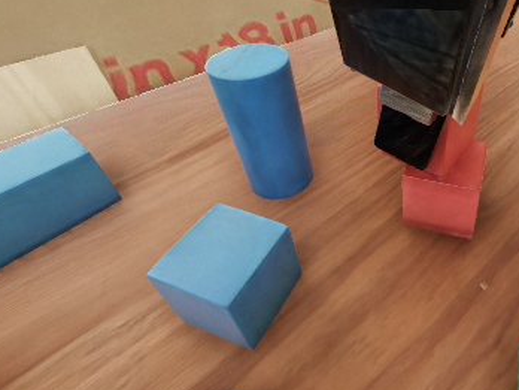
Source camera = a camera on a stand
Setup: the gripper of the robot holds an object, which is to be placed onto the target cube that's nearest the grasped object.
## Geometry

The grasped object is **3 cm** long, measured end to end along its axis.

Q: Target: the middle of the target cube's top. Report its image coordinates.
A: x=447, y=157
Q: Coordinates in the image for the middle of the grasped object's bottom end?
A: x=427, y=146
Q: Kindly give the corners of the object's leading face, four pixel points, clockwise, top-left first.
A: x=377, y=151, x=416, y=117, x=474, y=140, x=441, y=181
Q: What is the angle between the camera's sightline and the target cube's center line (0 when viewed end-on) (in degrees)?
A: 49°
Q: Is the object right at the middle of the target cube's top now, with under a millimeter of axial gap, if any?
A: yes
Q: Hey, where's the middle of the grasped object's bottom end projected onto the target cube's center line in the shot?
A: x=447, y=156
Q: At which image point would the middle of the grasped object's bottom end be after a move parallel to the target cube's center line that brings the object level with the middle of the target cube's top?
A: x=427, y=147
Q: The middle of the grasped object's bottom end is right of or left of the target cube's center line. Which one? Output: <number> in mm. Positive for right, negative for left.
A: -8.3
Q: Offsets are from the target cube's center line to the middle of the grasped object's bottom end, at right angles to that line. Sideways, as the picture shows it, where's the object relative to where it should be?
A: Too far left
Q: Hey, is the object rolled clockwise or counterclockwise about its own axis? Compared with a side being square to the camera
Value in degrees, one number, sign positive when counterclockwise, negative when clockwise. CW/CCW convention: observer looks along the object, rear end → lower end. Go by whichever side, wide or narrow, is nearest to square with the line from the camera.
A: -26
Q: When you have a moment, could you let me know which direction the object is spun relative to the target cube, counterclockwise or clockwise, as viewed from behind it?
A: Clockwise
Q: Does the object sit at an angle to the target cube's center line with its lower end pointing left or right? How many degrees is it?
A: left, 2°
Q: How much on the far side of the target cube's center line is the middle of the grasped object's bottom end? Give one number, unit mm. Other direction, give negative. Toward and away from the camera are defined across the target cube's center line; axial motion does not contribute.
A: 5.3
